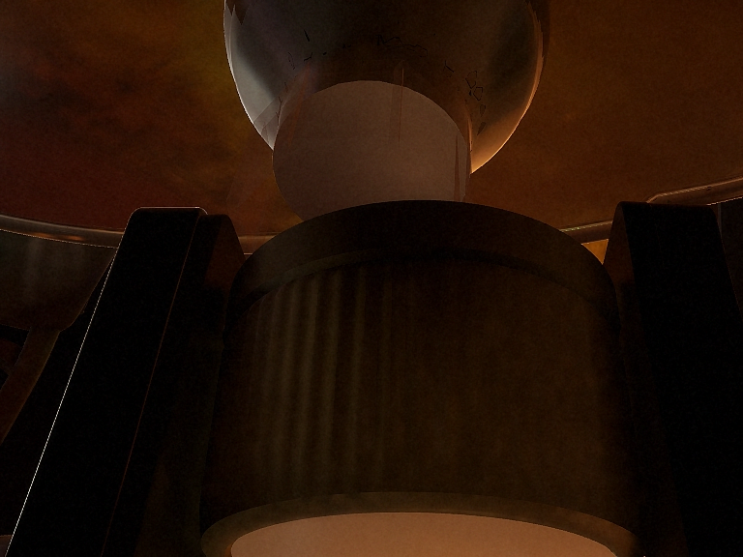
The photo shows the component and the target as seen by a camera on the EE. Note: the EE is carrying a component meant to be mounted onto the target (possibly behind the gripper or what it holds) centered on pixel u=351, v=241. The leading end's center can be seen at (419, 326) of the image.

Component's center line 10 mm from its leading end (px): (418, 435)

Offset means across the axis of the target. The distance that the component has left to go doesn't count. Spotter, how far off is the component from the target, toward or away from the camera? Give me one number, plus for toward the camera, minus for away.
+5.8 mm
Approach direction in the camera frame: [0.07, -0.68, 0.73]
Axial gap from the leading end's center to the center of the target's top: 17.3 mm
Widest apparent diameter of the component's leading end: 387 px
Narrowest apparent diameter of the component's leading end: 207 px

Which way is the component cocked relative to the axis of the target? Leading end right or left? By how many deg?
2° left

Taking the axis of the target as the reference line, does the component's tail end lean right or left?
Right
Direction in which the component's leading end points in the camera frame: [0.04, -0.82, 0.56]

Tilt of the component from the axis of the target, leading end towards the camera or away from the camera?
Towards

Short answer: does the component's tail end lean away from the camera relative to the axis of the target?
Yes
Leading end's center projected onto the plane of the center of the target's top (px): (422, 205)
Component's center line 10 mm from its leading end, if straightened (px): (416, 421)
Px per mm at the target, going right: 9.1
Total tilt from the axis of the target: 13°
